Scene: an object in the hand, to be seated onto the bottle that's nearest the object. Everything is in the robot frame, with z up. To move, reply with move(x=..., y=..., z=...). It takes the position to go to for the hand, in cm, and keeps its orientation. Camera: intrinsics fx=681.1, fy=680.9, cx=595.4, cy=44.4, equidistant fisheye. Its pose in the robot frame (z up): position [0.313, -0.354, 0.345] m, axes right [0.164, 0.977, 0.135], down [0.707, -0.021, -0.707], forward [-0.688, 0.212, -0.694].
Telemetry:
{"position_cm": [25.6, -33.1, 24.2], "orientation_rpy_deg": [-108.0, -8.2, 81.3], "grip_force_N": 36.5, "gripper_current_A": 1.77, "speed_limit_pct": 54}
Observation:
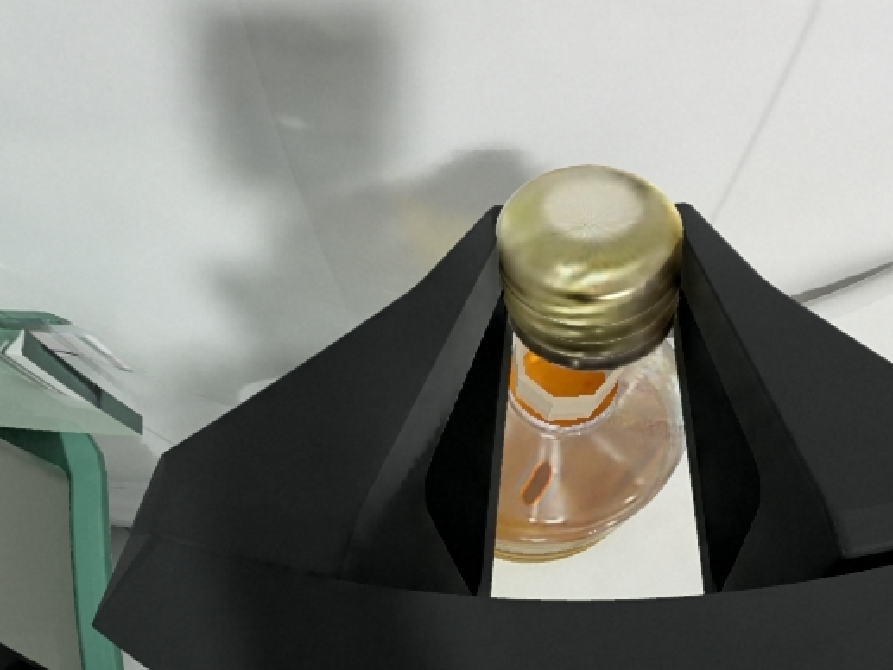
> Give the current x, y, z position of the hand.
[25.6, -33.1, 24.2]

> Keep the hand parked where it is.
move(x=25.6, y=-33.1, z=24.2)
